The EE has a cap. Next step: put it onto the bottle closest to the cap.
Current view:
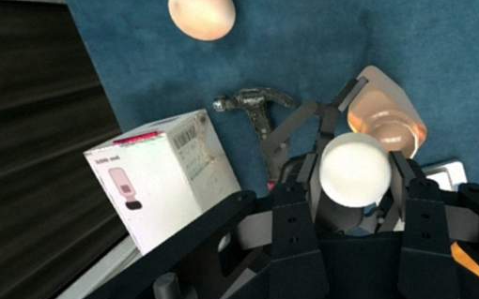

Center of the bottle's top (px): (391, 144)
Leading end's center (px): (354, 163)
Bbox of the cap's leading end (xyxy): [321, 131, 388, 192]
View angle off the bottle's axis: 26°
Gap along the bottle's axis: 19.7 mm
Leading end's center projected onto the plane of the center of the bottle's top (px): (355, 148)
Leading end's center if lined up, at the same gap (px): (394, 159)
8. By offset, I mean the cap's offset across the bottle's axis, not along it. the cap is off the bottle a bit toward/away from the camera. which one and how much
away, 1.2 mm
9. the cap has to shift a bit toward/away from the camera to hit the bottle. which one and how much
toward, 1.2 mm
